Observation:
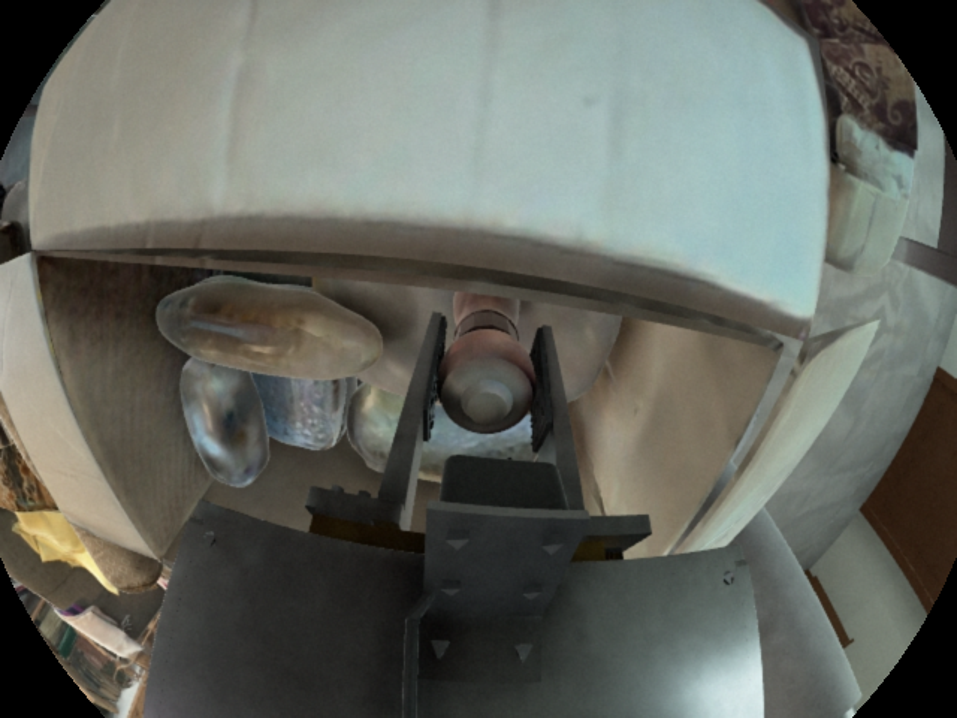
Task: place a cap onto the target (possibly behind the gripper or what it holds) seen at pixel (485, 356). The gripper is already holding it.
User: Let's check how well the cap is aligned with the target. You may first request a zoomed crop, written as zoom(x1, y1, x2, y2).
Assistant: zoom(390, 300, 550, 460)
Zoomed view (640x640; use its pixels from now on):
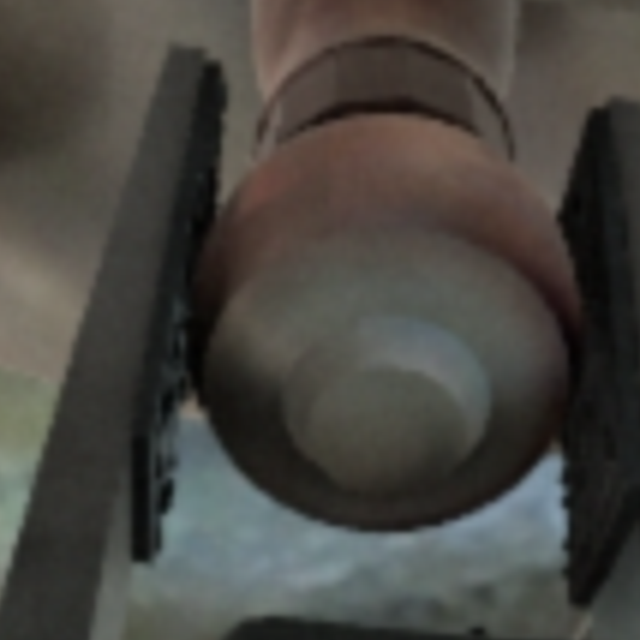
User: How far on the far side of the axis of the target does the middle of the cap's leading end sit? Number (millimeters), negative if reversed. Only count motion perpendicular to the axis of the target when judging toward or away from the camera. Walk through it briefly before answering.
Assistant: Leading end at [384, 274], target at [382, 223]
Gap along the axis ≈ 23.8 mm
Pushed straight on, it lands at [384, 186]
Its miss has a component of 37.3 px closer to the camera
Scale that way ≈ 7.2 px/mm
Offset = 37.3 / 7.2 = 5.2 mm
Final answer: -5.2
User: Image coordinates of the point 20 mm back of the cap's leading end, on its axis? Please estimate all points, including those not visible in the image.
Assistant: [386, 373]
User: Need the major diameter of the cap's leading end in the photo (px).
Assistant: 351
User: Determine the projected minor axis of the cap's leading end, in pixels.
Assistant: 307
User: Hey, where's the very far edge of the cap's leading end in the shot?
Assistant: [383, 420]
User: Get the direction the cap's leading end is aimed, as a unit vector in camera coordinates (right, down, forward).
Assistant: [0.01, -0.46, 0.89]
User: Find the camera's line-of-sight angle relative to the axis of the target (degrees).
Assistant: 26
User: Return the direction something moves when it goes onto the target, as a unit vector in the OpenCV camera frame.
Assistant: [0.02, -0.44, 0.90]
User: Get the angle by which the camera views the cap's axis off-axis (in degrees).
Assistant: 29
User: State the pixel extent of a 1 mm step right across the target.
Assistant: 7.9
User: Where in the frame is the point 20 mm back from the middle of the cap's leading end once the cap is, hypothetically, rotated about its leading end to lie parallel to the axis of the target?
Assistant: [384, 369]
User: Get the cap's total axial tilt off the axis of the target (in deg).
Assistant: 1
